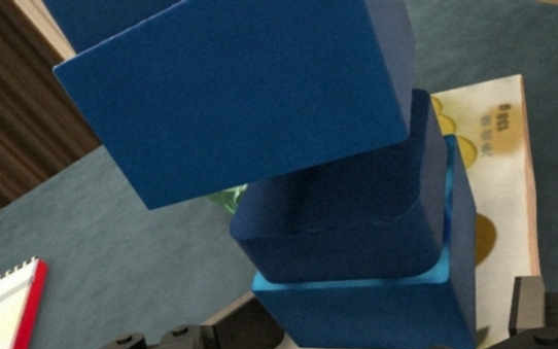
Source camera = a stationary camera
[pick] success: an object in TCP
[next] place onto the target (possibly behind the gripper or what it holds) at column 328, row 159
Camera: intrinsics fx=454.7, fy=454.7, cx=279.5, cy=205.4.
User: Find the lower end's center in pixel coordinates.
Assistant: (293, 116)
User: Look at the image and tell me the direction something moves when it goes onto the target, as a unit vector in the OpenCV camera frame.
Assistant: [0.45, 0.69, 0.57]
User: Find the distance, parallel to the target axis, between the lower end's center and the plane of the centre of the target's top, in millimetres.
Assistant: 23.0 mm
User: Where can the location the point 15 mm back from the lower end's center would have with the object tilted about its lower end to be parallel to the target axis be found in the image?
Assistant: (267, 68)
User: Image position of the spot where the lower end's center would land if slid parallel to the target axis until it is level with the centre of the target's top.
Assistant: (326, 178)
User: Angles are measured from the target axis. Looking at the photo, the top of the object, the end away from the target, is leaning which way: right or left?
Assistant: right
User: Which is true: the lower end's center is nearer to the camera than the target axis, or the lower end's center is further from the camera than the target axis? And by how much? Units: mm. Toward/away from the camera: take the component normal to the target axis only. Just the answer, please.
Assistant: 8.5 mm nearer
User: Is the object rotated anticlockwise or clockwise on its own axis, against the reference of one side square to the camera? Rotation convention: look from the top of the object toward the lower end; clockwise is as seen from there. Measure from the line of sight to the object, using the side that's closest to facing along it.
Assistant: Clockwise
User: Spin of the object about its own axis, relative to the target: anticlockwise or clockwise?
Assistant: Anticlockwise
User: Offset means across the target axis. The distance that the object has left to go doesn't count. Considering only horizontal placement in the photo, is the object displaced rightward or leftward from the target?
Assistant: It's displaced leftward.
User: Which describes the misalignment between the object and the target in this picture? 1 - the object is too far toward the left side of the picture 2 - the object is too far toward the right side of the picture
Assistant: 1
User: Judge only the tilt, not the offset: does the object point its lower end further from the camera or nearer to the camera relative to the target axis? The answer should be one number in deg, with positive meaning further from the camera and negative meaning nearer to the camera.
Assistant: -9
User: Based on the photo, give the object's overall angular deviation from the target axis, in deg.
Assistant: 9
